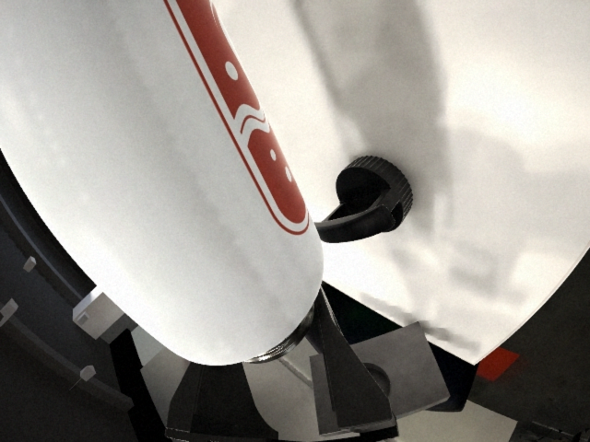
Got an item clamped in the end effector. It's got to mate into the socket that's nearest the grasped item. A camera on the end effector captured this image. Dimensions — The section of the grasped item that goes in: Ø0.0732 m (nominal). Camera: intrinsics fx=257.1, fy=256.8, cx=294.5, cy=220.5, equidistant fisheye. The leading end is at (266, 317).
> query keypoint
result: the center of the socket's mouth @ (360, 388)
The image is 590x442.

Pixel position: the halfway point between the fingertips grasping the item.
(267, 297)

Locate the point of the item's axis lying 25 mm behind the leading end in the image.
(243, 290)

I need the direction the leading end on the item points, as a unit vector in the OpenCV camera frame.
[0.37, 0.77, 0.52]

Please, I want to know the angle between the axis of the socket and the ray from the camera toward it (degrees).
17

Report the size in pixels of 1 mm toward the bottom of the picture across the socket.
0.7

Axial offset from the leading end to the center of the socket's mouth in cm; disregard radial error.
Can't tell exactly at this size: probably 19.60 to 23.30 cm. A closer look would help.

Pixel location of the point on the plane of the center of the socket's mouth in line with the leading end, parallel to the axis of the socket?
(345, 403)

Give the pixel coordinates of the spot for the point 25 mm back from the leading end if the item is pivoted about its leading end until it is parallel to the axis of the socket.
(244, 291)

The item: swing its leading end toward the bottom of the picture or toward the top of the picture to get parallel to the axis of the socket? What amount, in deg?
1 deg up

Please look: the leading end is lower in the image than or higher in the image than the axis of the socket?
lower

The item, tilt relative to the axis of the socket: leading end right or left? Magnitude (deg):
2 deg right

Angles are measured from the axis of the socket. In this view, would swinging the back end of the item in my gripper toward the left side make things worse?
Yes

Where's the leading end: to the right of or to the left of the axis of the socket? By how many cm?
2.17 cm left

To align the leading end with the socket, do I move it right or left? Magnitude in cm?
2.17 cm right
